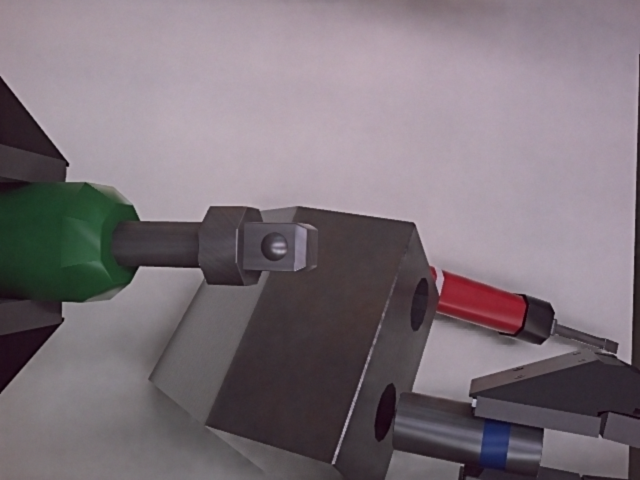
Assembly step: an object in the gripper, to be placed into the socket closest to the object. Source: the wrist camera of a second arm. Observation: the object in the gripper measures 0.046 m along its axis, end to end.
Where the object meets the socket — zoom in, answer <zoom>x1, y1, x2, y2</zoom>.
<zoom>320, 220, 580, 480</zoom>
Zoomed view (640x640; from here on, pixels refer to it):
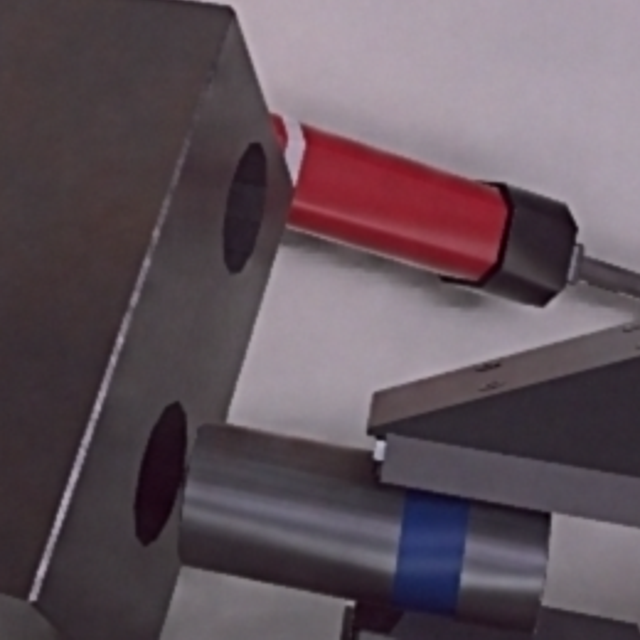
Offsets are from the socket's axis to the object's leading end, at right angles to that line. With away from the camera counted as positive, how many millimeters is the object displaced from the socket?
-4.5 mm
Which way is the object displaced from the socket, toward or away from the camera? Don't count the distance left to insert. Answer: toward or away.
toward
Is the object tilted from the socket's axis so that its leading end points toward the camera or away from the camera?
toward
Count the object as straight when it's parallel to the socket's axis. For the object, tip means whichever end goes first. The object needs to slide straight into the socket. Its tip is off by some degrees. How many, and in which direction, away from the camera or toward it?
9 degrees, toward the camera.
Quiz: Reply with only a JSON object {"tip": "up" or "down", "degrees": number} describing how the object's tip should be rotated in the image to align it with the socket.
{"tip": "up", "degrees": 4}
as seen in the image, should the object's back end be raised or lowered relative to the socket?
it should be lowered.
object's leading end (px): (192, 491)
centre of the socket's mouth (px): (161, 473)
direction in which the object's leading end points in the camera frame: [-0.96, -0.13, 0.26]
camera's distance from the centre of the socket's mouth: 25.5 cm
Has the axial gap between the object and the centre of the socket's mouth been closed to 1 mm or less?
no
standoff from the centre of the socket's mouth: 6.1 mm
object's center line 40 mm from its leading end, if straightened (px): (489, 570)
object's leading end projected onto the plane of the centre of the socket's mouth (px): (150, 480)
